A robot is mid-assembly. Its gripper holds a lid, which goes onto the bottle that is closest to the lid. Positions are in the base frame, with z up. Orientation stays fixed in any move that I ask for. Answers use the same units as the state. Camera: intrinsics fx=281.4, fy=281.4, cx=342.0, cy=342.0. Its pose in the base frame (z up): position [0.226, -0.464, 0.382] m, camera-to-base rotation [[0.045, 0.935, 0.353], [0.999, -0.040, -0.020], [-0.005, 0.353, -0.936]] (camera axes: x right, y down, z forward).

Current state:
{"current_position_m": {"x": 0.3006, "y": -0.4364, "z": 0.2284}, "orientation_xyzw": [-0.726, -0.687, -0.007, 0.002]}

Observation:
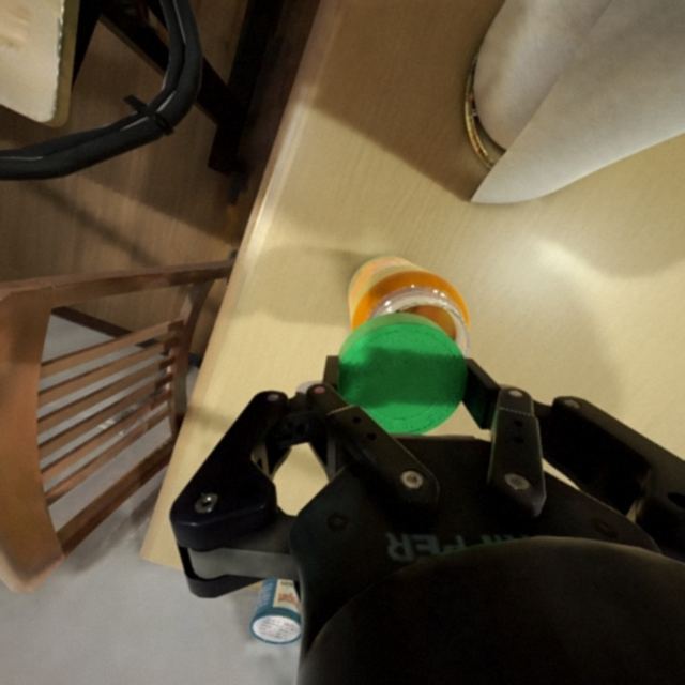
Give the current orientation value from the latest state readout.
[-0.726, -0.687, -0.007, 0.002]
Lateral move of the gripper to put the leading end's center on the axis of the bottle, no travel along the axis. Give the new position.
{"x": 0.2955, "y": -0.4168, "z": 0.2284}
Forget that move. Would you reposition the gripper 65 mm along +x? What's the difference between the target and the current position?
{"x": 0.0650, "y": 0.0000, "z": 0.0000}
